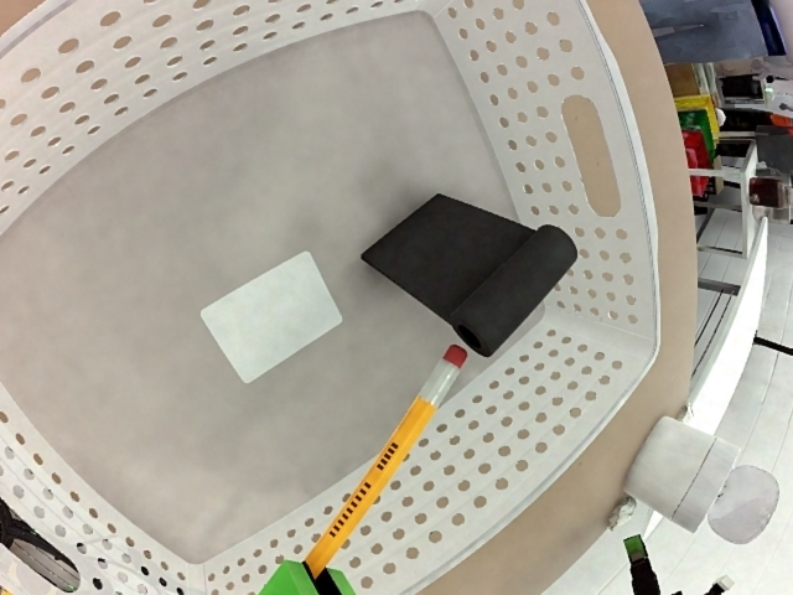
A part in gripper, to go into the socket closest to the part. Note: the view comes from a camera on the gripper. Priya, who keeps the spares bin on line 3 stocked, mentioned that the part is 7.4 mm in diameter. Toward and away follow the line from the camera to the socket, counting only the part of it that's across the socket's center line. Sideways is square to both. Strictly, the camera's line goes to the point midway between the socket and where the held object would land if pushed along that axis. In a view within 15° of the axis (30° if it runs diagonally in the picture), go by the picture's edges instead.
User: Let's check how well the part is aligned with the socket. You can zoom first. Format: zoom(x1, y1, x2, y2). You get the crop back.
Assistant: zoom(380, 270, 530, 420)
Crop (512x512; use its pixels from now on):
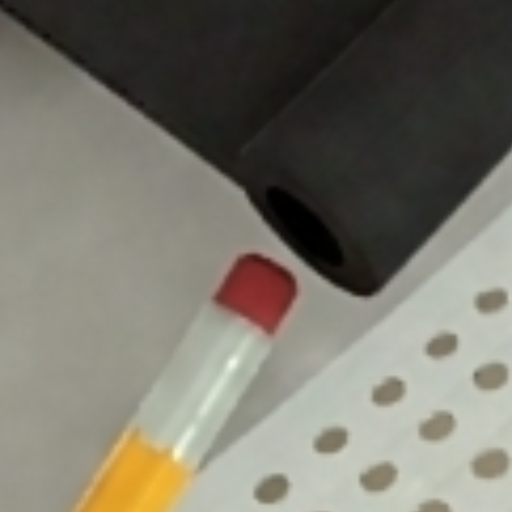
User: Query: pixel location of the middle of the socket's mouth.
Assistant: [304, 227]
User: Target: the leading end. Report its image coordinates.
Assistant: [273, 266]
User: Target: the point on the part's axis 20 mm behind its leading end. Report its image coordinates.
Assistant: [159, 451]
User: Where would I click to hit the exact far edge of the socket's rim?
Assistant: [294, 237]
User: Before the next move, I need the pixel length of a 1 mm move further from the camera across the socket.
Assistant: 3.2
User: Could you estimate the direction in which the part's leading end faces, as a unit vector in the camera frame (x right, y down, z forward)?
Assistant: [0.54, -0.82, 0.21]
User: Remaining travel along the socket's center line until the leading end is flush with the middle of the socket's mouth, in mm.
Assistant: 3.3 mm
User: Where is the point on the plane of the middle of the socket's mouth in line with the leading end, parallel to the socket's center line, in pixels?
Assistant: [298, 242]
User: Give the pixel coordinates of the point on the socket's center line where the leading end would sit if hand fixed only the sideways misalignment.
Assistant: [279, 252]
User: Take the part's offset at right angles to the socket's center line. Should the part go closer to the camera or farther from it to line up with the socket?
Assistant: Closer
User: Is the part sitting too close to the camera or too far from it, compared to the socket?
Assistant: Too far
